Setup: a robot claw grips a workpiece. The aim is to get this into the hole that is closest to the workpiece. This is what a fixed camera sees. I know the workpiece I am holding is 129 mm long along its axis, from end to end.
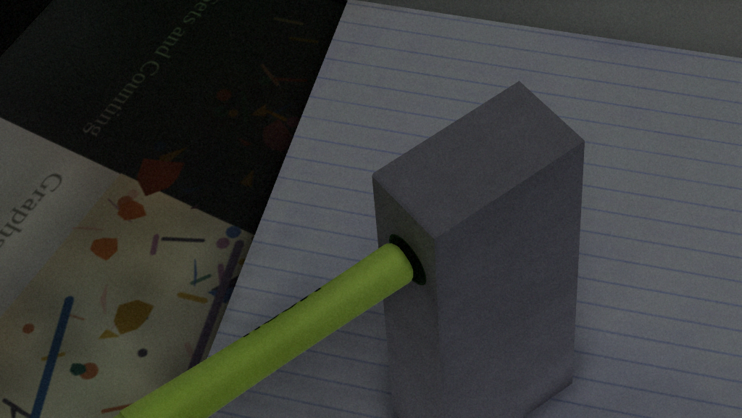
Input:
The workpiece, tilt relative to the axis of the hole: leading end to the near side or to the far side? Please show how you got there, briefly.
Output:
If it were straight, the workpiece would be seen about 71° from end-on
It's seen about 79° from end-on
Its rear end leans 79 - 71 = 8° to the far side, so its leading end points to the near side
Answer: Near side
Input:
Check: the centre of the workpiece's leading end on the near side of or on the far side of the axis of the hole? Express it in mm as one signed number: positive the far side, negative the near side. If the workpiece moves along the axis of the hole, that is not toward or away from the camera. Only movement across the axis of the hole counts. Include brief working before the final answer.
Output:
Leading end at [404, 258], hole at [407, 259]
Gap along the axis ≈ 2.4 mm
Pushed straight in, it lands at [412, 253]
Its miss has a component of 7.7 px to the near side
Scale that way ≈ 1.36 px/mm
Offset = 7.7 / 1.36 = 5.7 mm
Answer: -5.7
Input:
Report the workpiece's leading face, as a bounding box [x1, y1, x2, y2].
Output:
[392, 240, 416, 277]
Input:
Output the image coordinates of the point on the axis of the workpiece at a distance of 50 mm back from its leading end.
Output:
[229, 372]
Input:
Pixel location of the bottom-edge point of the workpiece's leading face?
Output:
[416, 276]
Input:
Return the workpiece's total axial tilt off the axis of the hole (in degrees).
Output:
8°
